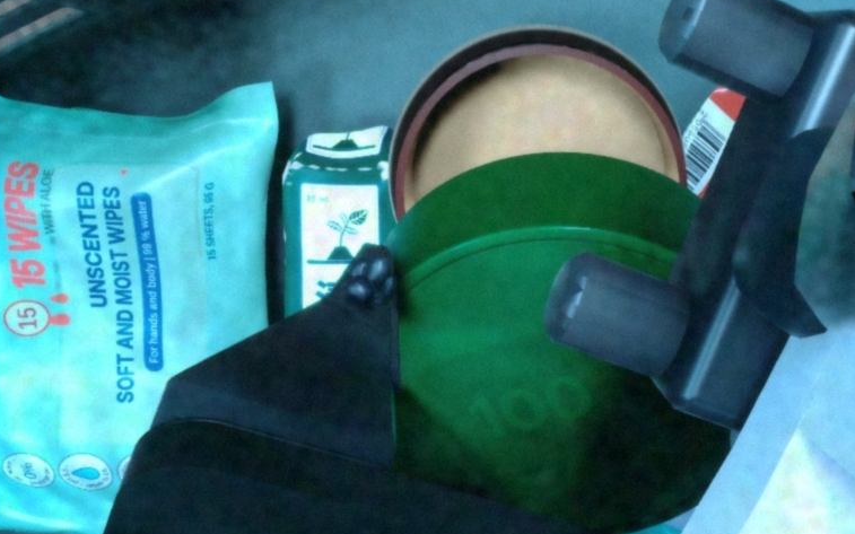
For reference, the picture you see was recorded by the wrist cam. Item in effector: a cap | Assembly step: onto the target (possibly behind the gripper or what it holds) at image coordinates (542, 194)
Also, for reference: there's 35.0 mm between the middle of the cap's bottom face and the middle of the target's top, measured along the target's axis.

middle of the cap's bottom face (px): (563,321)
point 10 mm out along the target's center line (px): (544,202)
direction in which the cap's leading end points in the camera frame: [0.02, -0.58, 0.82]
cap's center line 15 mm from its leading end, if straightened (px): (568,347)
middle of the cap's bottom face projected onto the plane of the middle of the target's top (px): (553,274)
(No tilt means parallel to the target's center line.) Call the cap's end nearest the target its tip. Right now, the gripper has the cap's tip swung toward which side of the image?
Right
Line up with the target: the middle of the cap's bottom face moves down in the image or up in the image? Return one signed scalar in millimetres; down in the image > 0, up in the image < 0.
-17
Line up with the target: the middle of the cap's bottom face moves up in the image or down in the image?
up
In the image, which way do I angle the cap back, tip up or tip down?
Tip down
